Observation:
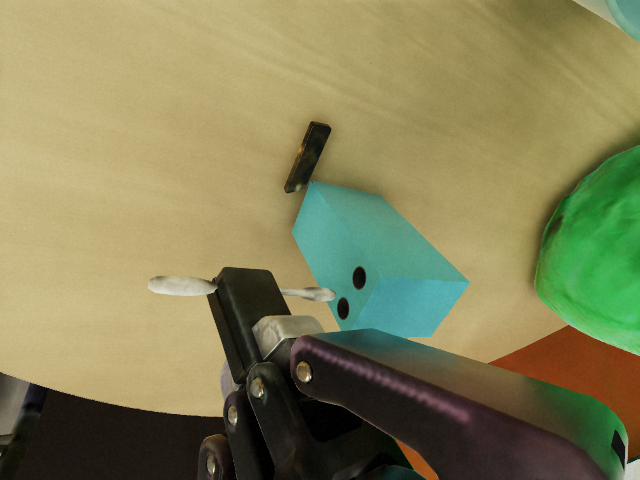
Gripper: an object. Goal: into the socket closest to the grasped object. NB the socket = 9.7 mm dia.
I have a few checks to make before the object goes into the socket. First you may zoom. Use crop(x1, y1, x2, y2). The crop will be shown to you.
crop(270, 240, 370, 340)
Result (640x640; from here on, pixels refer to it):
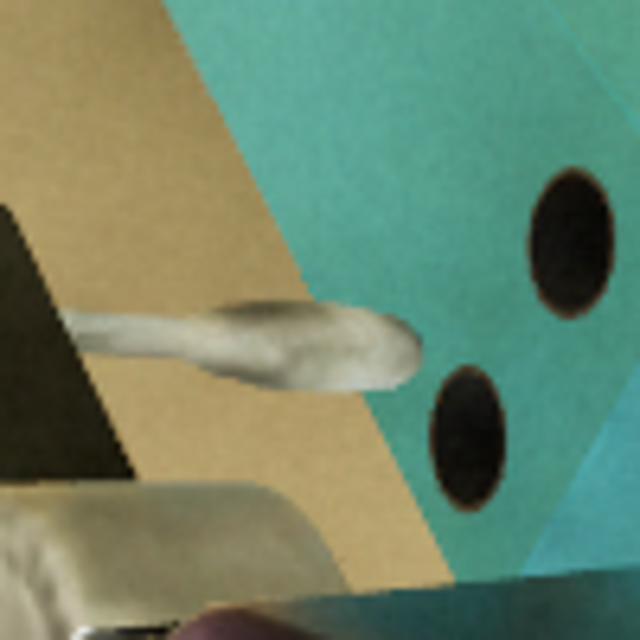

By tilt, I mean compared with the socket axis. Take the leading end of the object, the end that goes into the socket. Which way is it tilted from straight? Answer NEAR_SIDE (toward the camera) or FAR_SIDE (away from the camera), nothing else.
FAR_SIDE

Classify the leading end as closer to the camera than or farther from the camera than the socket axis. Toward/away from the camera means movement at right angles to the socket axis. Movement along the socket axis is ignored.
Closer

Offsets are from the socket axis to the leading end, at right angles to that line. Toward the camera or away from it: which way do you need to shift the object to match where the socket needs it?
Away
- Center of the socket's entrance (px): (467, 438)
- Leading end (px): (413, 352)
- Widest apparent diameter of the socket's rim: 133 px
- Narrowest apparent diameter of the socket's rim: 71 px
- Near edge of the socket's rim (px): (504, 440)
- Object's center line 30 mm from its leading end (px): (88, 332)
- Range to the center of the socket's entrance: 16.3 cm
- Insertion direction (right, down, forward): [0.87, 0.11, 0.48]
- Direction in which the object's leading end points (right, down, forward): [0.72, 0.16, 0.68]
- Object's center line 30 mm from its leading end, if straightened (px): (27, 340)
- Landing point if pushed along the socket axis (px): (484, 355)
